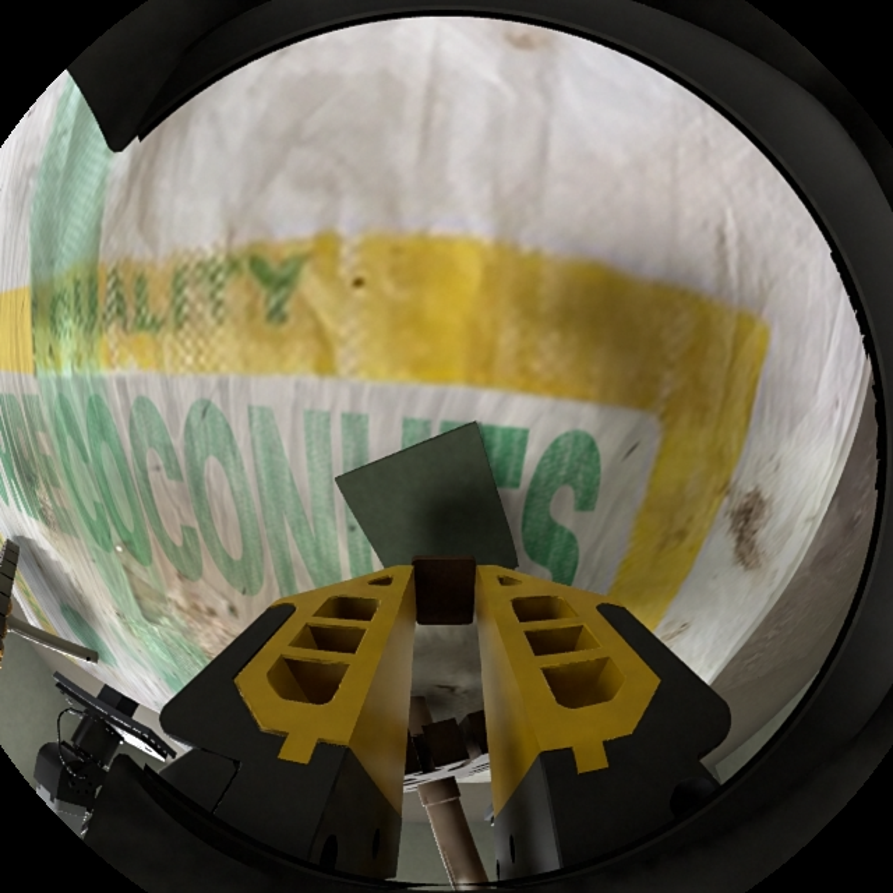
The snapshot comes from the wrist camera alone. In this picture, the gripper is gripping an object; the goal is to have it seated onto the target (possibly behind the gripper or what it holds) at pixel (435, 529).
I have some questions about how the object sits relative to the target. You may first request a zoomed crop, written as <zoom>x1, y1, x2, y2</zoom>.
<zoom>270, 270, 670, 670</zoom>
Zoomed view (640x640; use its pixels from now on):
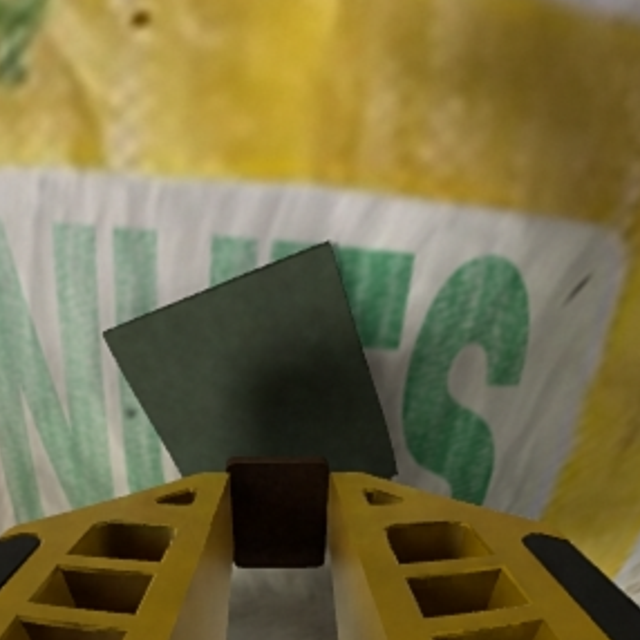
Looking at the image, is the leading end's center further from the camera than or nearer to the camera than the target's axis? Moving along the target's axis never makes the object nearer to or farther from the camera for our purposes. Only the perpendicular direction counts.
Further
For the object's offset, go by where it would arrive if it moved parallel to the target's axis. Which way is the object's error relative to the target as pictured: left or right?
Right
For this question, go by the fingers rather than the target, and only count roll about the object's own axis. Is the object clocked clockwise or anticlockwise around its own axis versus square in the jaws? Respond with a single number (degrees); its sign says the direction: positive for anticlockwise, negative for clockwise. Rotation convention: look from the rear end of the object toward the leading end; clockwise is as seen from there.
0
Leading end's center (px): (278, 512)
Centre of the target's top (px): (264, 415)
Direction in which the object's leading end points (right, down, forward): [0.00, -0.33, 0.94]
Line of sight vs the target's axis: 35°
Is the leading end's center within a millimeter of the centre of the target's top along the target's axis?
No
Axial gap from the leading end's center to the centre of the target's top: 26.0 mm
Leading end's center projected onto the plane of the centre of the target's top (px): (278, 423)
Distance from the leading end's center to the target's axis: 3.6 mm
